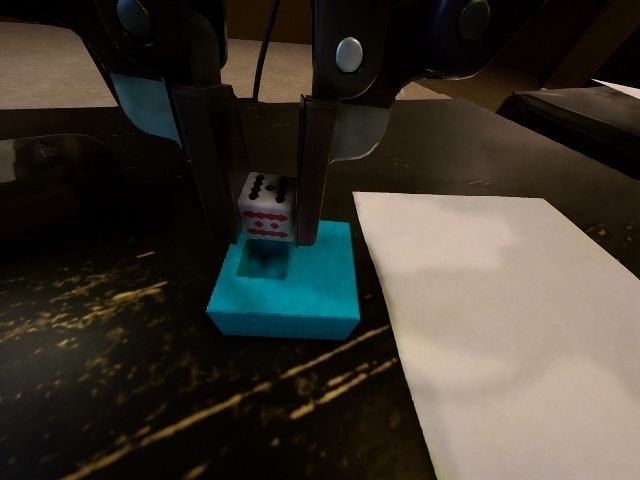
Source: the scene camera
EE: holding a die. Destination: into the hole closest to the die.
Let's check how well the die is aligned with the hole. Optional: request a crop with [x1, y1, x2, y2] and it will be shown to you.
[190, 150, 350, 310]
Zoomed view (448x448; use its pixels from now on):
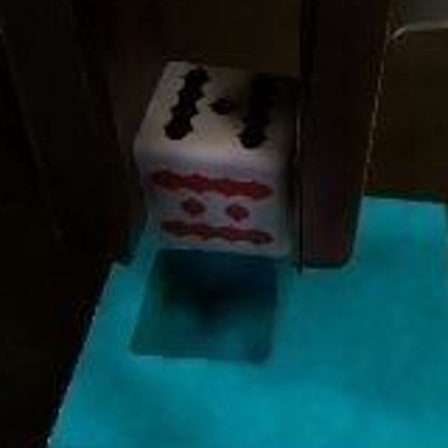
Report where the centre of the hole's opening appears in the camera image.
(210, 301)
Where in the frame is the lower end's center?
(231, 208)
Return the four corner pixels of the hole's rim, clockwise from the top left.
(158, 246), (282, 256), (269, 363), (125, 354)
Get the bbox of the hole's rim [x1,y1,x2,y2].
[125, 246, 282, 363]
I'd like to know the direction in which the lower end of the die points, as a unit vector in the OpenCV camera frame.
[-0.13, 0.64, 0.76]
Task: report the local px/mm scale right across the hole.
7.6
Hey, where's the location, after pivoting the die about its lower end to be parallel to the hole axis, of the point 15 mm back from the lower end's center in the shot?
(224, 112)
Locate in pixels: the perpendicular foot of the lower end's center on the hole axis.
(202, 244)
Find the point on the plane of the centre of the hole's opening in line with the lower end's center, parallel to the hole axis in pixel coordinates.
(236, 266)
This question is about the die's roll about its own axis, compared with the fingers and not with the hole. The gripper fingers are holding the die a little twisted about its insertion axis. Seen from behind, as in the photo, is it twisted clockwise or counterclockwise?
Clockwise
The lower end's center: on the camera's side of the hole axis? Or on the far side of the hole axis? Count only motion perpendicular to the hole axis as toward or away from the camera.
Far side
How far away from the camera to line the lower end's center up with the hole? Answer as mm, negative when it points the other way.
-6
